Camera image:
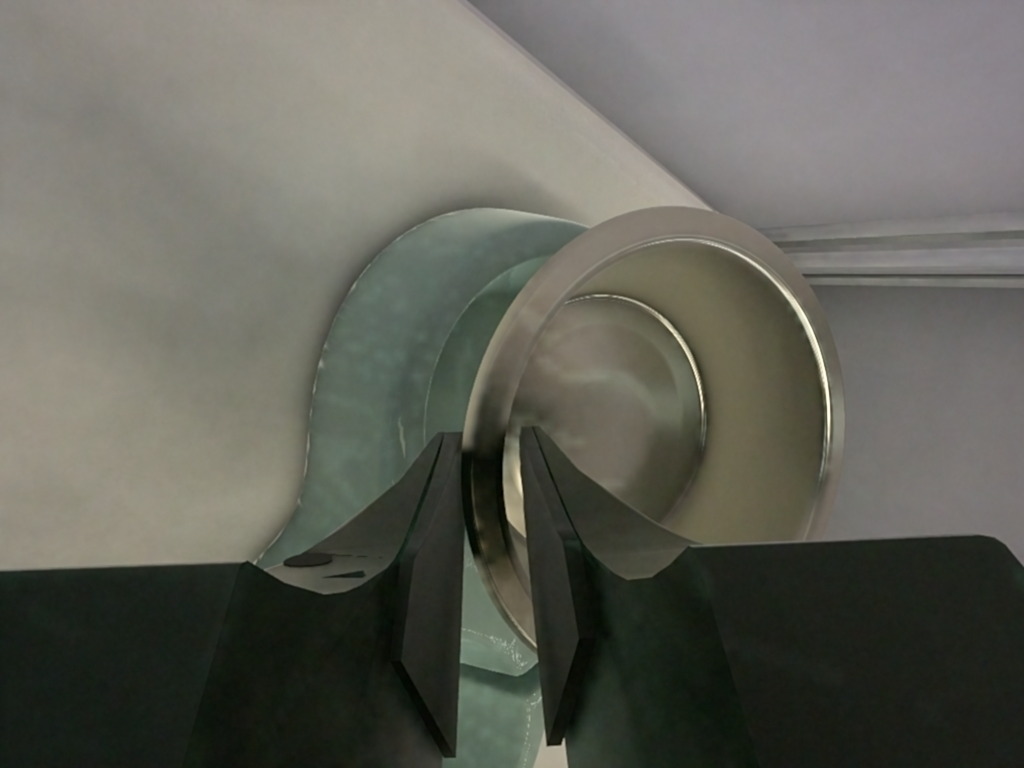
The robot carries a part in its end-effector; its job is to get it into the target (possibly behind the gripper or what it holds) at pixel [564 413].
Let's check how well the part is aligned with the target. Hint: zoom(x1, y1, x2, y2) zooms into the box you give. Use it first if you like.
zoom(260, 198, 830, 768)
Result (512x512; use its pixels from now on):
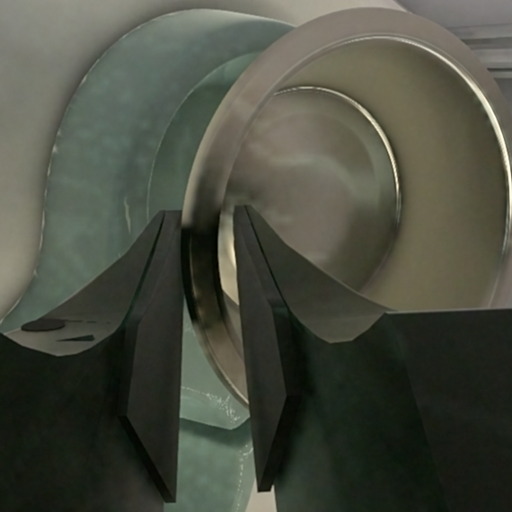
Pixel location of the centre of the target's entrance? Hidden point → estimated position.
(273, 193)
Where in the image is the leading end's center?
(306, 208)
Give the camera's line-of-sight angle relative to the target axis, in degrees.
43
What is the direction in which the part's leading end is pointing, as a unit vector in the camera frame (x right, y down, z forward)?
[-0.43, -0.07, 0.90]
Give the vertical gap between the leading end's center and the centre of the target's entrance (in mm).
30
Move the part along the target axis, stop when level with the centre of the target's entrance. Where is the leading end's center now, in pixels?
(256, 193)
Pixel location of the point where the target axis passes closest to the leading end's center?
(323, 208)
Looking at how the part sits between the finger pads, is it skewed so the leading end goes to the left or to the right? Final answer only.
left
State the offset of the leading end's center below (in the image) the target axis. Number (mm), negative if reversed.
2
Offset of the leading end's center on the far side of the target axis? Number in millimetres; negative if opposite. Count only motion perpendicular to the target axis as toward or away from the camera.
-9
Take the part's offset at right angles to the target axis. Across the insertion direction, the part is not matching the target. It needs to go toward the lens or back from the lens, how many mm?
Back from the lens, 9 mm.
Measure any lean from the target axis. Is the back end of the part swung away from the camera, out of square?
No
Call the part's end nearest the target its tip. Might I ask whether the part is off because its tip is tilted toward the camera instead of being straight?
No
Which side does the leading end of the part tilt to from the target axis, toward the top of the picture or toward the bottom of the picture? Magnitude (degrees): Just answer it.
2 deg down
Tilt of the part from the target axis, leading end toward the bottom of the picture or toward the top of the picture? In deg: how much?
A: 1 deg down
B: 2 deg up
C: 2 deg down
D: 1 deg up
C
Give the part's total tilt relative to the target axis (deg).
12
